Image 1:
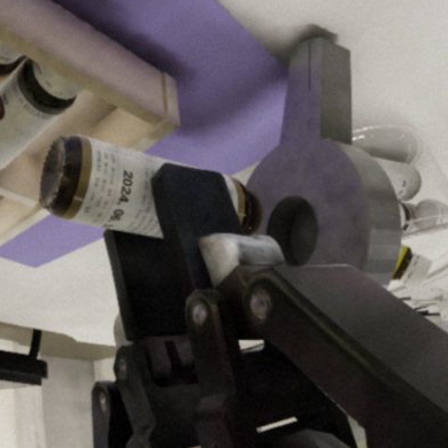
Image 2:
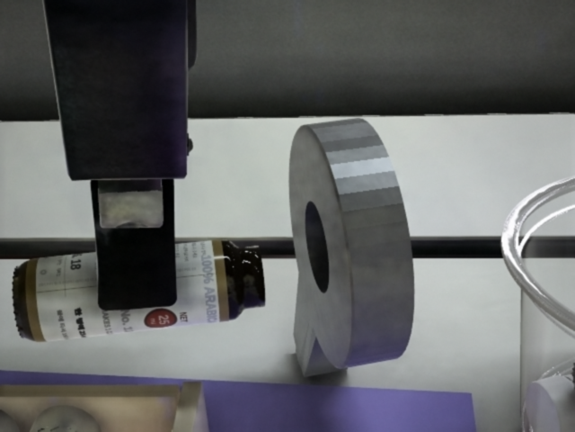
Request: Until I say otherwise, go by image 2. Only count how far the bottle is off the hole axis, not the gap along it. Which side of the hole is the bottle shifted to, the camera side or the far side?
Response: The far side, 2 mm.

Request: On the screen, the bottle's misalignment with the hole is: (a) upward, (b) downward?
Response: (b) downward

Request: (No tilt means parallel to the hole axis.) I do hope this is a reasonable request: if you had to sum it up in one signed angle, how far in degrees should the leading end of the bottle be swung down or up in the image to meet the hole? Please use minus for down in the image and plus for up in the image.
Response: +3°

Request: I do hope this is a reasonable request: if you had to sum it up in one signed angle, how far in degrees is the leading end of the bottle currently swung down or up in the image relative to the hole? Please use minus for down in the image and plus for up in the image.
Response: -3°

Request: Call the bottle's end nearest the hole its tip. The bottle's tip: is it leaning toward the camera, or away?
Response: toward

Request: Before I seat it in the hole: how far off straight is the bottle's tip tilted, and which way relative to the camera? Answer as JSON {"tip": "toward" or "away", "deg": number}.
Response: {"tip": "toward", "deg": 3}

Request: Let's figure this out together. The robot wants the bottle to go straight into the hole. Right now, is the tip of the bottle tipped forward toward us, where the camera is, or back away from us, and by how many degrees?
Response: Forward toward us, 3 degrees.
